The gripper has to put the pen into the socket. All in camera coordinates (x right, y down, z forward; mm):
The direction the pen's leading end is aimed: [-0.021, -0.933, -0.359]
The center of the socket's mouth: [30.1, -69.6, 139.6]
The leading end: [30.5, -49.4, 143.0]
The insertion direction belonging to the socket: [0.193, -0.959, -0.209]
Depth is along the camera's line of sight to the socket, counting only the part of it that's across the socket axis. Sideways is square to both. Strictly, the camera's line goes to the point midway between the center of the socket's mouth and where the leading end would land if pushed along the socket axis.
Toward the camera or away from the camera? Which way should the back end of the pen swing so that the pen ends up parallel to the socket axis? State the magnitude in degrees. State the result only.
11° toward

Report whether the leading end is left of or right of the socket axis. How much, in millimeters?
4 mm right

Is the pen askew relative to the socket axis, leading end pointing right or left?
Left

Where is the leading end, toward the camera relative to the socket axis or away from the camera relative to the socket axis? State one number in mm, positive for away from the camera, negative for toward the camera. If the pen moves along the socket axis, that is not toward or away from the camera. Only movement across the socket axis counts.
0
